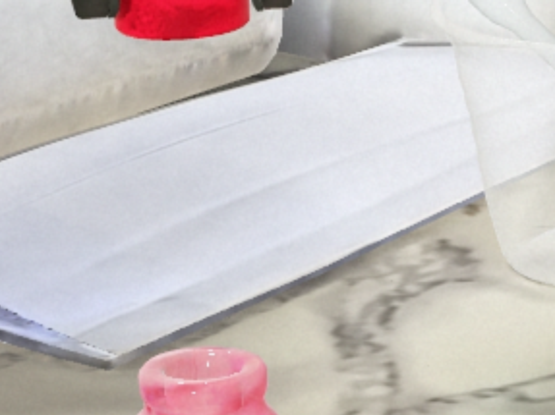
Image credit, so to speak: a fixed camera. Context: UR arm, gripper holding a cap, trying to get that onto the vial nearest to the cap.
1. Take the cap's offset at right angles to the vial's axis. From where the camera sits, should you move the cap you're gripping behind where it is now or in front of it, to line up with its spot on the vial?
In front
